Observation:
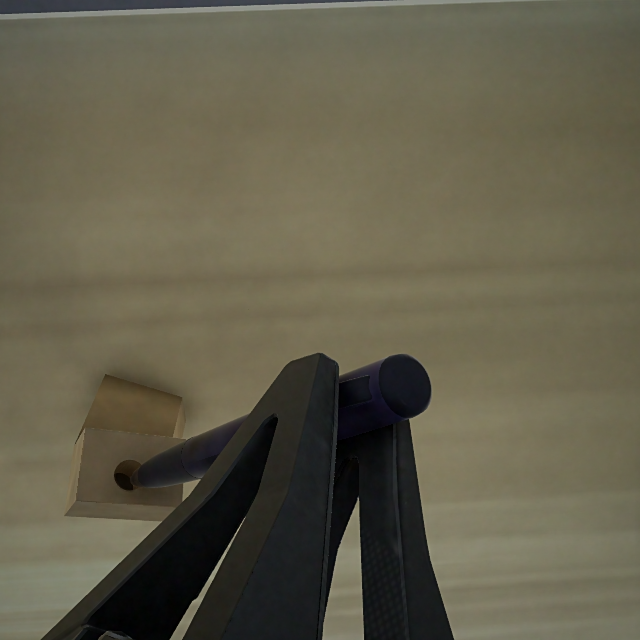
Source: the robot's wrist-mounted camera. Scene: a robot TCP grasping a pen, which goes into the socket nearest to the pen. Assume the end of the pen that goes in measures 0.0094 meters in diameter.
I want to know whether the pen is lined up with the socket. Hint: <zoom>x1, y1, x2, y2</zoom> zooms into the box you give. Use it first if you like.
<zoom>80, 430, 180, 530</zoom>
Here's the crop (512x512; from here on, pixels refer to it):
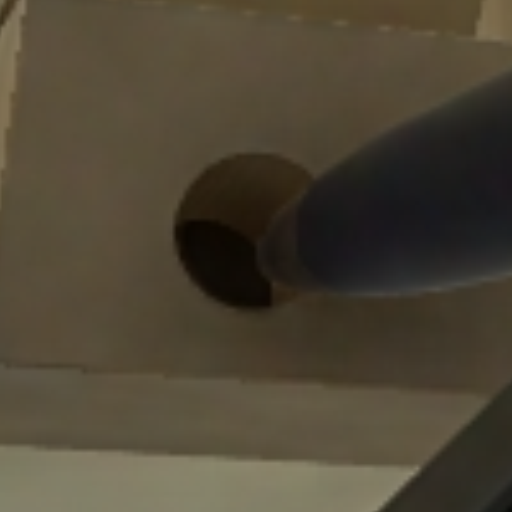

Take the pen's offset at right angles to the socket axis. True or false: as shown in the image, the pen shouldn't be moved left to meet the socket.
False

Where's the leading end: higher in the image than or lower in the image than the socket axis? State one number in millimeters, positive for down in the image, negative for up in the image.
1.5

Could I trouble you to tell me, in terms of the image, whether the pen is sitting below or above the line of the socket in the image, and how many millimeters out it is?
Below, 1.5 mm

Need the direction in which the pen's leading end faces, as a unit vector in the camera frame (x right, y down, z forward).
[-0.60, 0.32, 0.73]

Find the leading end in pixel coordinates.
(283, 254)

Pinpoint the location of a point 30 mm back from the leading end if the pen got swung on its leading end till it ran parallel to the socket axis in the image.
(409, 123)

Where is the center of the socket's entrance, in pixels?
(255, 230)

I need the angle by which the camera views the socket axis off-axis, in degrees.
20°

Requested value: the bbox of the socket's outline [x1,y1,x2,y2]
[173, 152, 335, 310]

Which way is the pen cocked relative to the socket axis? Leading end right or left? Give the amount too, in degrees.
Left, 9°

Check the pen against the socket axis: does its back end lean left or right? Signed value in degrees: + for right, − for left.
9

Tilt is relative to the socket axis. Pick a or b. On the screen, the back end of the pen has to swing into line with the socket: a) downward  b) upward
b

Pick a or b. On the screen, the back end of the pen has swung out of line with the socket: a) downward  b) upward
a

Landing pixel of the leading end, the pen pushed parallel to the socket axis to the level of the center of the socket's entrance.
(281, 256)

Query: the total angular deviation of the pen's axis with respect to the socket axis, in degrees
11°
